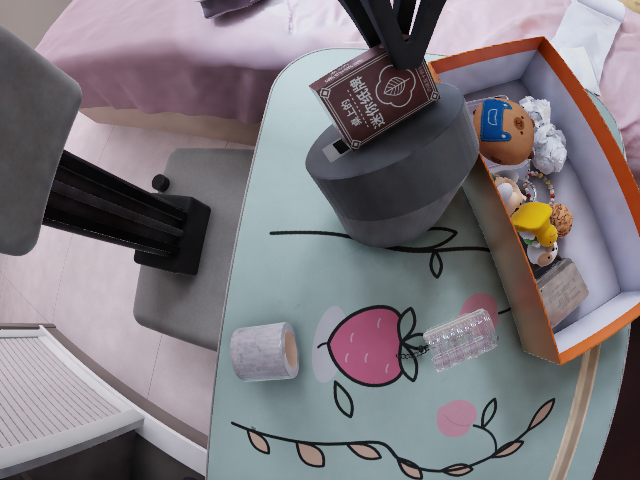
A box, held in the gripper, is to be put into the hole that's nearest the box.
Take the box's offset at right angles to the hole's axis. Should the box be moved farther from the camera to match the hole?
Yes
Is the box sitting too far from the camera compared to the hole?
No
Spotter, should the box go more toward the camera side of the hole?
No
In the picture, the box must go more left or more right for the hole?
More left
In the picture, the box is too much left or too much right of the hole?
Too much right
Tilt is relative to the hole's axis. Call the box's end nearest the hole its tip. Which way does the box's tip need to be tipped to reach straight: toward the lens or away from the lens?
Toward the lens, by 4°.
